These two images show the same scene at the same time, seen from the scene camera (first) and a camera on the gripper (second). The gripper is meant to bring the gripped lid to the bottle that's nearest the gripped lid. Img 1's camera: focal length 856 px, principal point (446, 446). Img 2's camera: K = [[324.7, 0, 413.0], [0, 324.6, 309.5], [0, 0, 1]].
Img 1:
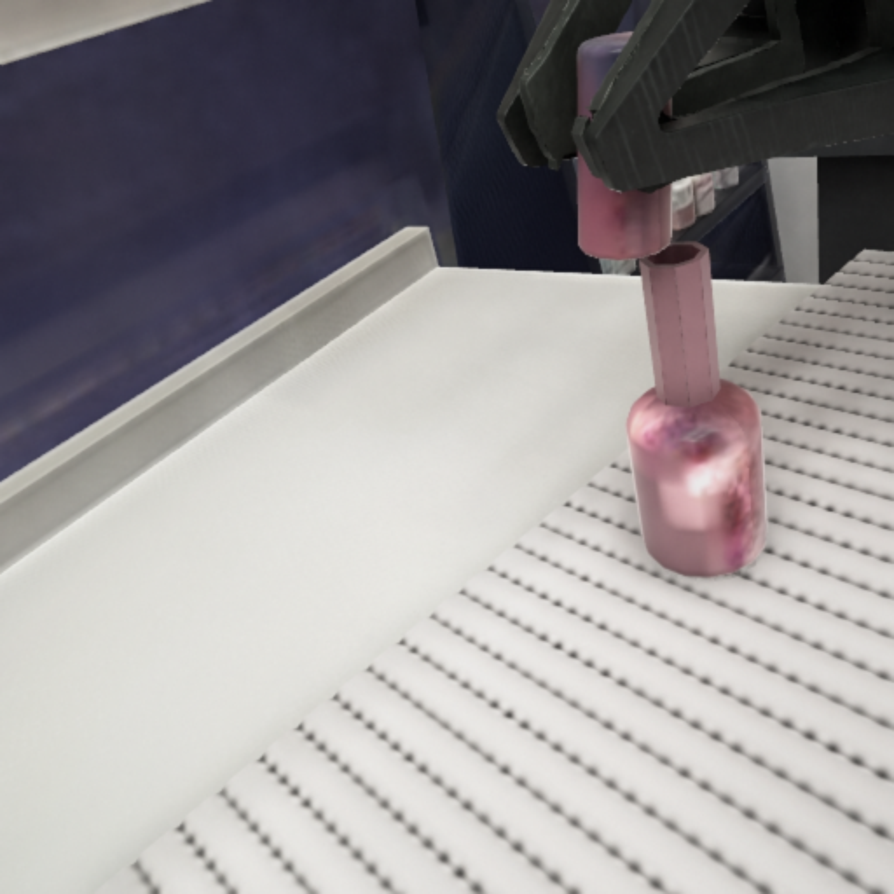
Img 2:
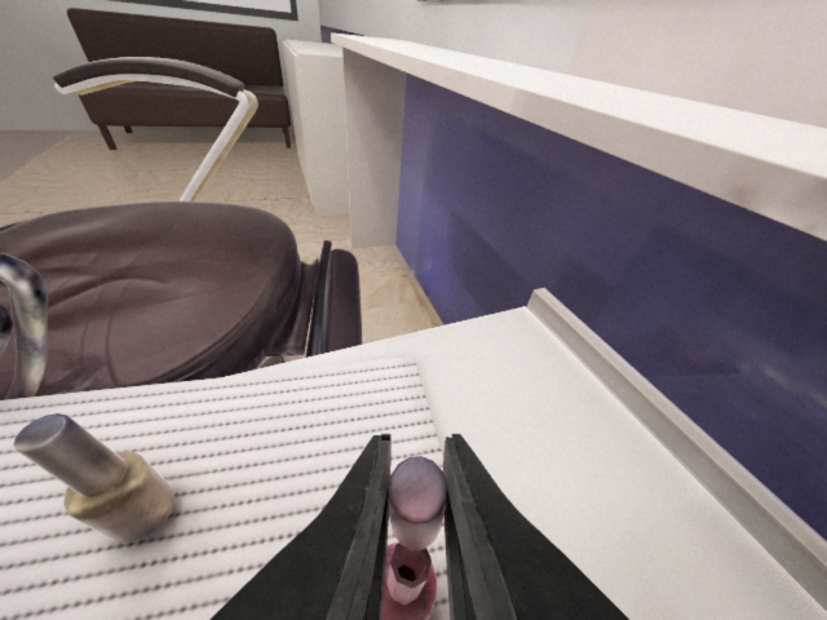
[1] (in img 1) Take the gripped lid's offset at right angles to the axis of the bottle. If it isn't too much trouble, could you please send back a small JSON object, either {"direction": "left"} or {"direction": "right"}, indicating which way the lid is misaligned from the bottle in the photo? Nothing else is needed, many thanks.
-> {"direction": "left"}
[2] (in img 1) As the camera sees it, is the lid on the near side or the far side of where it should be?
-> the near side
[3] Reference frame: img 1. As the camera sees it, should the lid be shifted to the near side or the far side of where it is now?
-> the far side
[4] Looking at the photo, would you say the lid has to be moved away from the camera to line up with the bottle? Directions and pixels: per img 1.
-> Yes
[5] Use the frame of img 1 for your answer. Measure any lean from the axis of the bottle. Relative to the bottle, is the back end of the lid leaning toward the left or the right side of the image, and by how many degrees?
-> Toward the right side, 7 degrees
